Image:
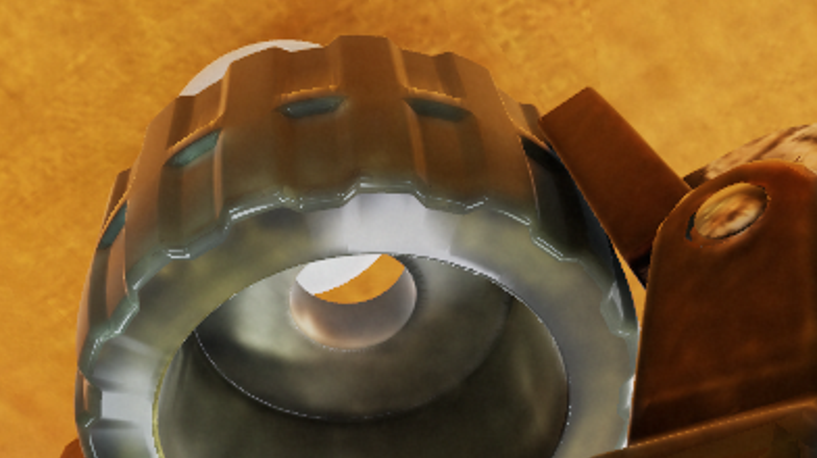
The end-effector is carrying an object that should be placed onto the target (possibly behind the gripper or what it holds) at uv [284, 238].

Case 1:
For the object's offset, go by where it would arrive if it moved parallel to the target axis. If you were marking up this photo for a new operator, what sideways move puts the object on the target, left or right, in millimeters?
Left, 8 mm

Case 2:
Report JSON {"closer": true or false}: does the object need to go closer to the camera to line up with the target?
{"closer": true}

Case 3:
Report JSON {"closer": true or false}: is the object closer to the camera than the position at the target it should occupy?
{"closer": false}

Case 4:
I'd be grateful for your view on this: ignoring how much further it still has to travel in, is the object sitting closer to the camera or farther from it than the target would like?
farther
